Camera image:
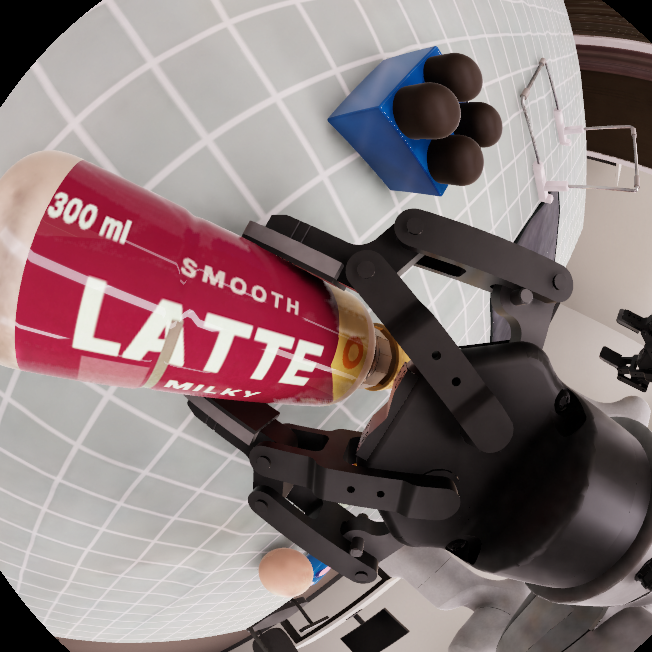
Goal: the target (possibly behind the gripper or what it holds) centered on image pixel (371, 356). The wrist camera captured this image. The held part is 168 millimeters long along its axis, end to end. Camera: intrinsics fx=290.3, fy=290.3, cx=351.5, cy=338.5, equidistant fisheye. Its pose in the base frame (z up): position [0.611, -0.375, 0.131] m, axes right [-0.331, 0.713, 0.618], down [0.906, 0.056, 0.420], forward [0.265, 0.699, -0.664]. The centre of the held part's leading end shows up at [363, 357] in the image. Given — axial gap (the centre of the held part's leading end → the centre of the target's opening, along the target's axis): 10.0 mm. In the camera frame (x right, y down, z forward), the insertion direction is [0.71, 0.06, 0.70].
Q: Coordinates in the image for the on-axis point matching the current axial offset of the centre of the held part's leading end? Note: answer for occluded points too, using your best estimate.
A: [360, 356]

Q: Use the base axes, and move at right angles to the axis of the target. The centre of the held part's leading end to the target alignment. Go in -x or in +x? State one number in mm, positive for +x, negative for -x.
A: 0.9

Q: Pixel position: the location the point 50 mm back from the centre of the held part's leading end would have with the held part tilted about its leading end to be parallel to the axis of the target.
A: [287, 356]

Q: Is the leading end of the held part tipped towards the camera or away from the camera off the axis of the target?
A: Away

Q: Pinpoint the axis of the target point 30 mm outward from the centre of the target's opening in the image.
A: [333, 356]

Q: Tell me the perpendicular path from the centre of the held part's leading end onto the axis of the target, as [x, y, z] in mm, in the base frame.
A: [0.9, 0.0, -3.0]

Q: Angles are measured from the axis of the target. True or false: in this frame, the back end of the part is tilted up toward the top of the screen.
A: True

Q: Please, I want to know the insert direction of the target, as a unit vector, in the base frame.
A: [0.00, 1.00, 0.00]

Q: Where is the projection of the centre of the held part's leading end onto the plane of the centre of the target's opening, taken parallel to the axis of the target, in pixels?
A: [375, 357]

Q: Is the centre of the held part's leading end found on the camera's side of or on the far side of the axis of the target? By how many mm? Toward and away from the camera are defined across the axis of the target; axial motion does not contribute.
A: Camera's side, 3.1 mm

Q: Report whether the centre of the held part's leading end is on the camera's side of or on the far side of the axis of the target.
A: Camera's side

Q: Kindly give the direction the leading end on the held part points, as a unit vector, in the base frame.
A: [0.21, 0.97, -0.10]

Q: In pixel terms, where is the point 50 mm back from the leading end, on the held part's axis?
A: [301, 340]
